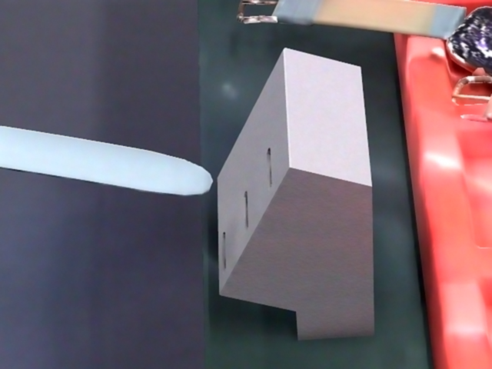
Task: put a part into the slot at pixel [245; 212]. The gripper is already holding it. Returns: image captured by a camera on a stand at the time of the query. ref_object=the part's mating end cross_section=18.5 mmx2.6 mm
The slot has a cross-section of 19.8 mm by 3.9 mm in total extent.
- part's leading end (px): (212, 182)
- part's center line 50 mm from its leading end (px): (78, 160)
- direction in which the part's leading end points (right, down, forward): [0.96, 0.17, 0.22]
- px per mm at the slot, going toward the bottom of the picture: 2.7
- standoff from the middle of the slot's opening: 13.0 mm
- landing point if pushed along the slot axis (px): (245, 190)
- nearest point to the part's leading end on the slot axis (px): (212, 204)
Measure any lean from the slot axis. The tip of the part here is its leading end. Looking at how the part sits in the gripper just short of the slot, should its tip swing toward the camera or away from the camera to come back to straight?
Its tip should swing 3° away from the camera.
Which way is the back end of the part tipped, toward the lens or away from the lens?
Away from the lens
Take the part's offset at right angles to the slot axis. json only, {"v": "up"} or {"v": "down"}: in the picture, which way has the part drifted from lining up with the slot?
{"v": "up"}
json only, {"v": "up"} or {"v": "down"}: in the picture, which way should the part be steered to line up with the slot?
{"v": "down"}
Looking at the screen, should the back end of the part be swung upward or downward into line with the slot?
upward
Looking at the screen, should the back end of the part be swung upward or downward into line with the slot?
upward
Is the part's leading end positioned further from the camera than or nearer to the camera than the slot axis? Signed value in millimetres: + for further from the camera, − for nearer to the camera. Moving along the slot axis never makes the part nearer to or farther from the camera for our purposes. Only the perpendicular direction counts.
+7.4
